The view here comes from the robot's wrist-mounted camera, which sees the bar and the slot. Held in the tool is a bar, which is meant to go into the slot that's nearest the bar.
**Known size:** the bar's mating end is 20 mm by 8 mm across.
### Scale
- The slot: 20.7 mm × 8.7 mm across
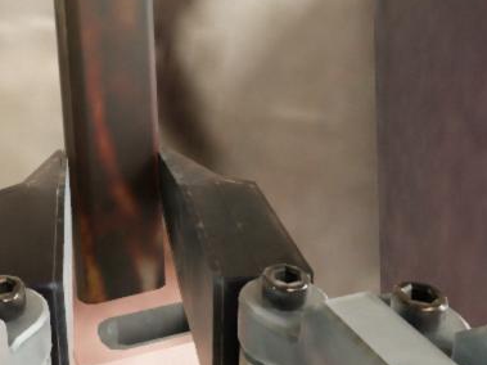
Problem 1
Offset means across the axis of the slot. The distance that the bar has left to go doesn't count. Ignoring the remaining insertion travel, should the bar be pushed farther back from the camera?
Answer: No.

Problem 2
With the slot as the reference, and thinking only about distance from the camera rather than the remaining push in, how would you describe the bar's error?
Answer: Further from the camera than the target

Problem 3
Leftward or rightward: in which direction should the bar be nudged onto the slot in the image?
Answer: Rightward

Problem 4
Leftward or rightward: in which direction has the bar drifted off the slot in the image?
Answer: Leftward

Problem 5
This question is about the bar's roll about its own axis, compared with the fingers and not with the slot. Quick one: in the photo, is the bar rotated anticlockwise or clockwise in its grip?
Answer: It's rotated anticlockwise in its grip.

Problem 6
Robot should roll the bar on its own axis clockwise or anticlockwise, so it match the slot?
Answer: clockwise

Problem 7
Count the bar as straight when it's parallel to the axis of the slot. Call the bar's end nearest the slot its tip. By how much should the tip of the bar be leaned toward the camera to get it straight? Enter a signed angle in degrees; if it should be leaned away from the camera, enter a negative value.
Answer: -5°

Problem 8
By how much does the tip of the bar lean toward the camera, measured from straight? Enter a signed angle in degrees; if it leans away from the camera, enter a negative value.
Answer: 5°
